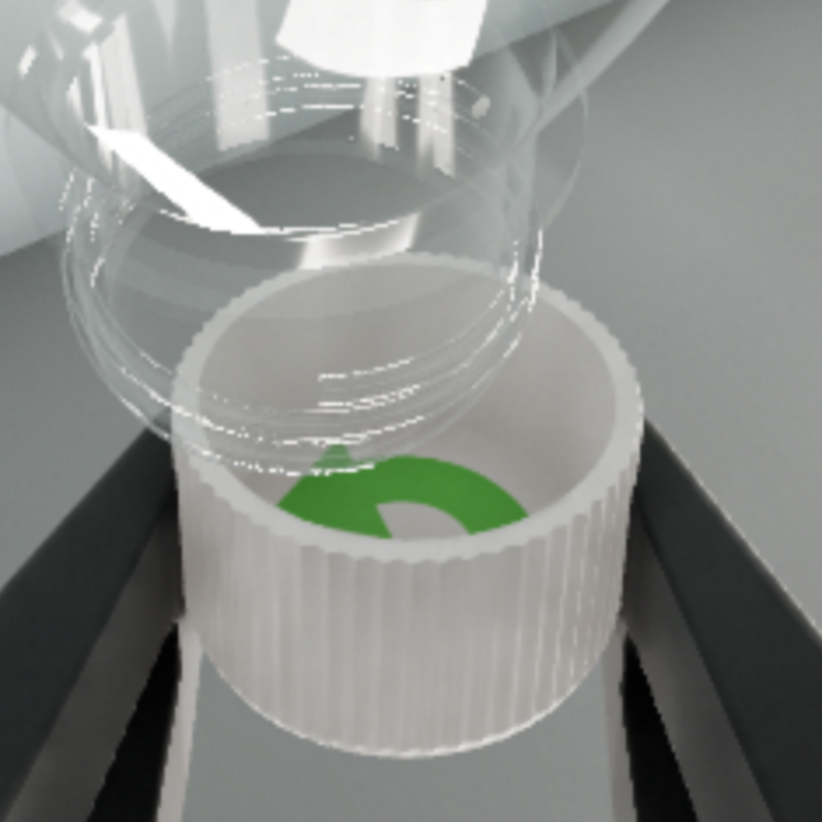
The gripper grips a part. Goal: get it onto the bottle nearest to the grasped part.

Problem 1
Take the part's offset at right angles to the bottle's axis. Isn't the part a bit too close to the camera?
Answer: Yes

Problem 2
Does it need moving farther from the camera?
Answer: Yes.

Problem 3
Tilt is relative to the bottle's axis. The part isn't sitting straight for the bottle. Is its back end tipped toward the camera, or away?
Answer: Toward

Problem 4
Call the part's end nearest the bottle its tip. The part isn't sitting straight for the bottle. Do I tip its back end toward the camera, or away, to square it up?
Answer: Away

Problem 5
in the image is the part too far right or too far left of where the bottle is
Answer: too far right
